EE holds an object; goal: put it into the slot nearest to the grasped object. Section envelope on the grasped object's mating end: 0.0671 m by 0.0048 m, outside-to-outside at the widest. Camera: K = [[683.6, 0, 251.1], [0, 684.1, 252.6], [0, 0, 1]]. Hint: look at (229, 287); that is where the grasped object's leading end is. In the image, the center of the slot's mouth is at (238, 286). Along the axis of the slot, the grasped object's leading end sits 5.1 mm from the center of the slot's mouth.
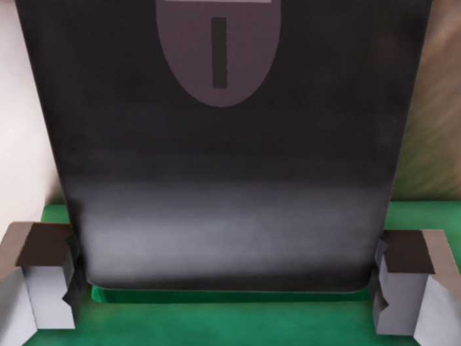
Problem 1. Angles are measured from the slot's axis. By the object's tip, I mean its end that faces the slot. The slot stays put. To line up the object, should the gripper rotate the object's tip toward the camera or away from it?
Rotate the tip 4° away from the camera.
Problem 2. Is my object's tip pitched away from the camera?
No.
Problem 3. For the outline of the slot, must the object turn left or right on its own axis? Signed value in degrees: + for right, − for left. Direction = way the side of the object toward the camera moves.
1
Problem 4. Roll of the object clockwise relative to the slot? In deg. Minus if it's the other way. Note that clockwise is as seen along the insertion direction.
1
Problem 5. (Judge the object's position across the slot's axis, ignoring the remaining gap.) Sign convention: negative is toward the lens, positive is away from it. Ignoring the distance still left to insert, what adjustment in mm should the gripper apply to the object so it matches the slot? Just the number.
4
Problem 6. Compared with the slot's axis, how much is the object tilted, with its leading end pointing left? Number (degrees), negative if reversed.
1
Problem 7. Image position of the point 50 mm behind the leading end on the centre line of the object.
(225, 111)
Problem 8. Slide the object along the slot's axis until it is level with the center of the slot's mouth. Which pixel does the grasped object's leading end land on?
(229, 300)
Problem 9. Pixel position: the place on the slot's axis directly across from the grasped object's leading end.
(238, 273)
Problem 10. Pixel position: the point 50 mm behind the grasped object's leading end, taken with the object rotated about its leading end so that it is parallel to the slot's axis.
(221, 124)
